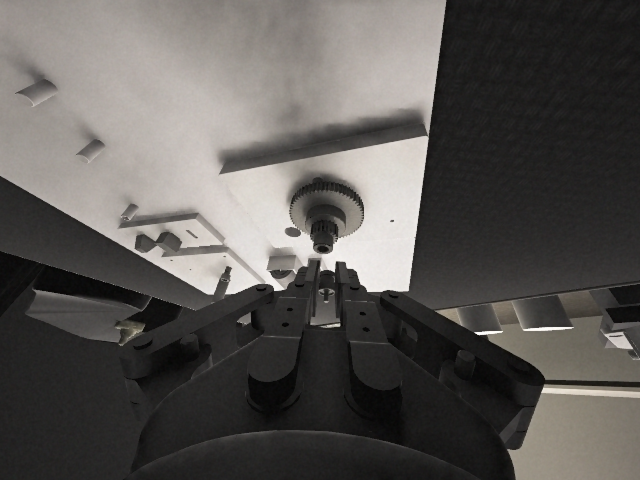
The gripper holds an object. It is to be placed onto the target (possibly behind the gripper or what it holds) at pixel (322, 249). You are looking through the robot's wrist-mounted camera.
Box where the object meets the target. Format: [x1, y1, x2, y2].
[280, 220, 380, 320]
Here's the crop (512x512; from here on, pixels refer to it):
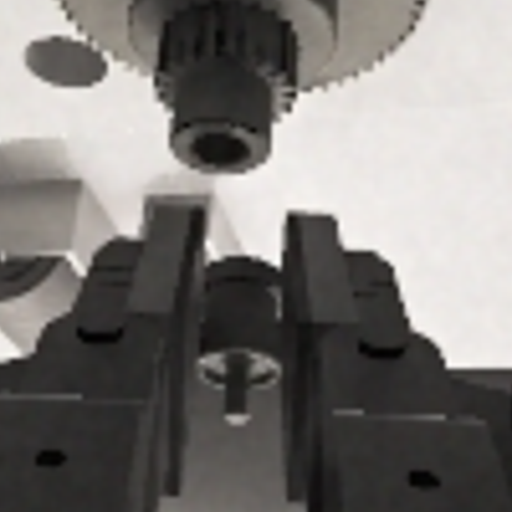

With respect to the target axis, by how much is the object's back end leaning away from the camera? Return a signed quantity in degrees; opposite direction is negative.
-5

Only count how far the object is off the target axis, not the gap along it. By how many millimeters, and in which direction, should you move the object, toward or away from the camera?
9.2 mm toward the camera

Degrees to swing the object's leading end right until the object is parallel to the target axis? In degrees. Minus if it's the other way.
1

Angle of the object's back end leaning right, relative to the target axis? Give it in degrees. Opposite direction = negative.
1

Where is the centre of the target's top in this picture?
[219, 150]

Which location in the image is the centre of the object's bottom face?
[242, 279]

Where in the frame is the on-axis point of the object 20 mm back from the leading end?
[236, 407]

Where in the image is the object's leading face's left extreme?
[196, 275]

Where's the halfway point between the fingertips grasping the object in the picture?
[241, 296]

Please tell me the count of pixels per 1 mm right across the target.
6.8

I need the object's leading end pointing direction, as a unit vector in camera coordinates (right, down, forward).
[0.07, -0.77, 0.63]

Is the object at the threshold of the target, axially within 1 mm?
No

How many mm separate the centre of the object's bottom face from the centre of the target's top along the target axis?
16.1 mm

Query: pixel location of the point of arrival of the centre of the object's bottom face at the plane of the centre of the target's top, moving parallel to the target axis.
[249, 185]

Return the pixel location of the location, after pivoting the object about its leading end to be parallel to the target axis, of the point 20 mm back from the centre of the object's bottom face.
[232, 412]

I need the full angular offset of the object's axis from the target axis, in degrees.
5 degrees
